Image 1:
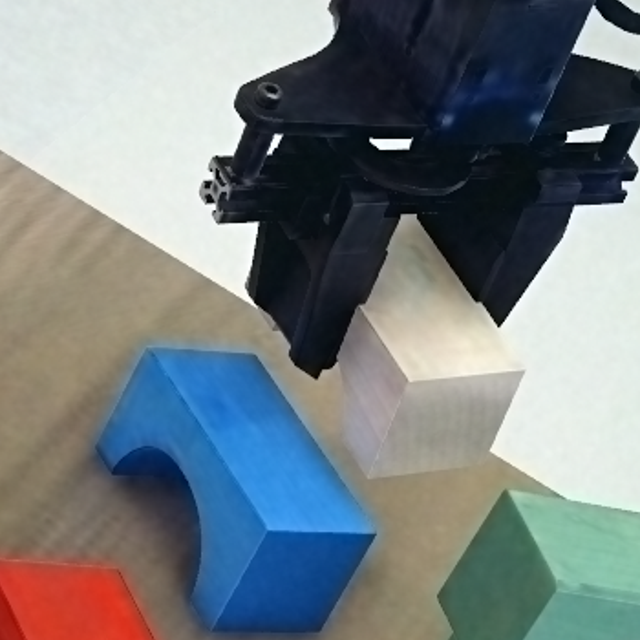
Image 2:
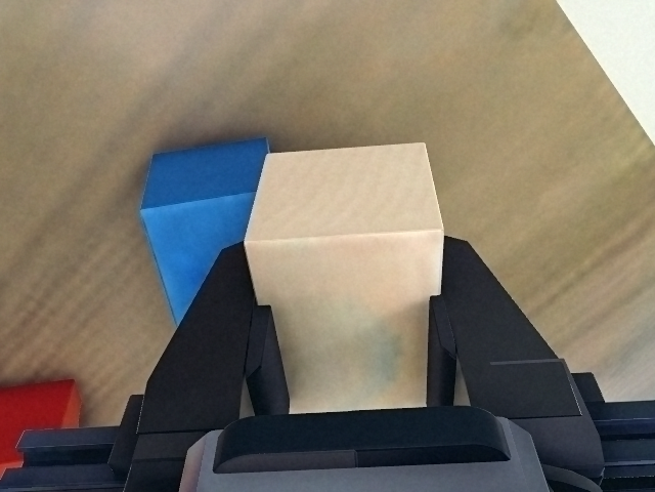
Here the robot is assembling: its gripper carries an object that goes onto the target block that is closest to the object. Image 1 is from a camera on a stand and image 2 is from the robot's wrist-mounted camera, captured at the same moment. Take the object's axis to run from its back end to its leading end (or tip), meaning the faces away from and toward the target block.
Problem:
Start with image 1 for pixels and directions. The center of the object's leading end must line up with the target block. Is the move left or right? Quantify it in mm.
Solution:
Left, 12.4 mm
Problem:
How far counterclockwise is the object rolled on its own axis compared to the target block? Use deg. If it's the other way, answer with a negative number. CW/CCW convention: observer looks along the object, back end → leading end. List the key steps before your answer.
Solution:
Across its leading end, its midline runs from [303, 381] to [420, 368]
Matched to the target block, that would run from [303, 381] to [421, 368]
So it's rolled about 0°
So: 0
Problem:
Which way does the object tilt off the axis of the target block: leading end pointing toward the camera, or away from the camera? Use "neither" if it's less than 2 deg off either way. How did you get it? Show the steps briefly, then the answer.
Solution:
If it were straight, the object would be seen about 62° from end-on
It's seen about 52° from end-on
Its back end leans 62 - 52 = 10° toward the camera, so its leading end points away from the camera
So: Away
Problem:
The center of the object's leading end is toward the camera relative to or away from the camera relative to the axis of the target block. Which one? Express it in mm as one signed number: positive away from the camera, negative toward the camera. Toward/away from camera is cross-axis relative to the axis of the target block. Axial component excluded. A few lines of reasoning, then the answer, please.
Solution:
Image 1: leading end at [362, 374], target block at [261, 437]
Image 2: leading end at [354, 271], target block at [233, 305]
Let g be the gap along the axis, d the offset away from image 1's camera, and s the offset to the right in image 1
s ≈ 12.4 mm
In image 1 it looks 22.4 mm out along the axis: 0.87 g + 0.5 d - 0.01 s = 22.4
In image 2 it looks -5.8 mm out along the axis: 0.63 g - 0.62 d + 0.46 s = -5.8
Solving: g = 9.6 mm, d = 28.3 mm
So: 28.3
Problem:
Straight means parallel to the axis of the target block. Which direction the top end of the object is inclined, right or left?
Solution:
It is inclined to the left.
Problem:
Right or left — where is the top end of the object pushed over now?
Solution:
It is pushed over to the left.
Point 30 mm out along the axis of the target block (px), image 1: [322, 326]
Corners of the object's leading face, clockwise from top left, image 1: [242, 286], [358, 275], [486, 465], [367, 481]
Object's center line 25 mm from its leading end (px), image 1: [399, 288]
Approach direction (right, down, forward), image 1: [-0.42, 0.75, 0.52]
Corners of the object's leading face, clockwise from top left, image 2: [265, 152], [424, 140], [421, 361], [302, 366]
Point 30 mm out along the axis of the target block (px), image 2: [237, 400]
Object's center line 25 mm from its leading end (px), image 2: [357, 358]
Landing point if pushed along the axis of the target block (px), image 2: [346, 247]
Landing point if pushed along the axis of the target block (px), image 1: [343, 408]
